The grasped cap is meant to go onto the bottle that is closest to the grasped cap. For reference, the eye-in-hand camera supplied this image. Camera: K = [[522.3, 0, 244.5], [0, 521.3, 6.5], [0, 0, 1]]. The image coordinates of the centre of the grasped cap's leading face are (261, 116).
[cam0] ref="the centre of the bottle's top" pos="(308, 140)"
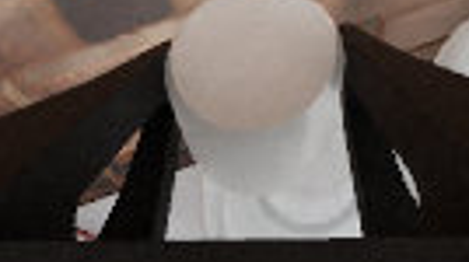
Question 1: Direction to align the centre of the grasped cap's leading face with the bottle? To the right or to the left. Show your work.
Leading end at (261, 116), bottle at (308, 140)
Gap along the axis ≈ 19.9 mm
Pushed straight on, it lands at (266, 142)
Its miss has a component of 41.3 px to the left
Scale that way ≈ 3.7 px/mm
Offset = 41.3 / 3.7 = 11.2 mm
=> right
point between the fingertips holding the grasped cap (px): (258, 56)
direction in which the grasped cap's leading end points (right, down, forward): [0.08, 0.60, 0.79]
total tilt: 5°
